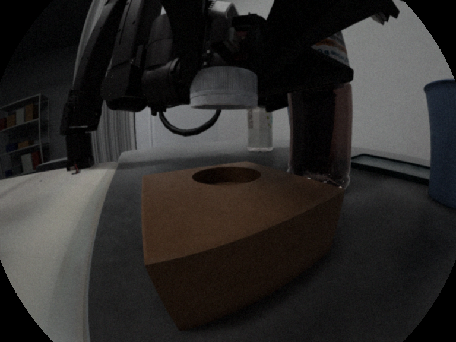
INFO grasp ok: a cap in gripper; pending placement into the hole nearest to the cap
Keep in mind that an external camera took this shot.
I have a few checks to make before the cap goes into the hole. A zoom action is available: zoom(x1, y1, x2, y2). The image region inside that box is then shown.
zoom(160, 50, 320, 210)
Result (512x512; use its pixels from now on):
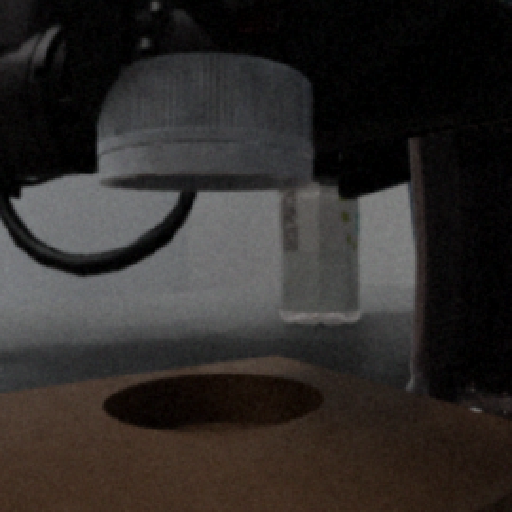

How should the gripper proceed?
Swing the cap's tail end 2° left and 3° away from the camera, pivoting on its bottom. Then push it straight in.
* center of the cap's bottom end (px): [204, 183]
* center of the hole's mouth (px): [213, 397]
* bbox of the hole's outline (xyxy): [103, 373, 323, 432]
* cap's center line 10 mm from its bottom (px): [205, 115]
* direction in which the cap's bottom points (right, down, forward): [-0.01, 0.96, 0.29]
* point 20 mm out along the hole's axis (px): [208, 261]
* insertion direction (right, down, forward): [0.03, 0.97, 0.24]

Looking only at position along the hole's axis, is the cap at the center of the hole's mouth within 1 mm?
no
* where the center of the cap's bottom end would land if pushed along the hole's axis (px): [212, 397]
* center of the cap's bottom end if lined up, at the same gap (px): [206, 183]
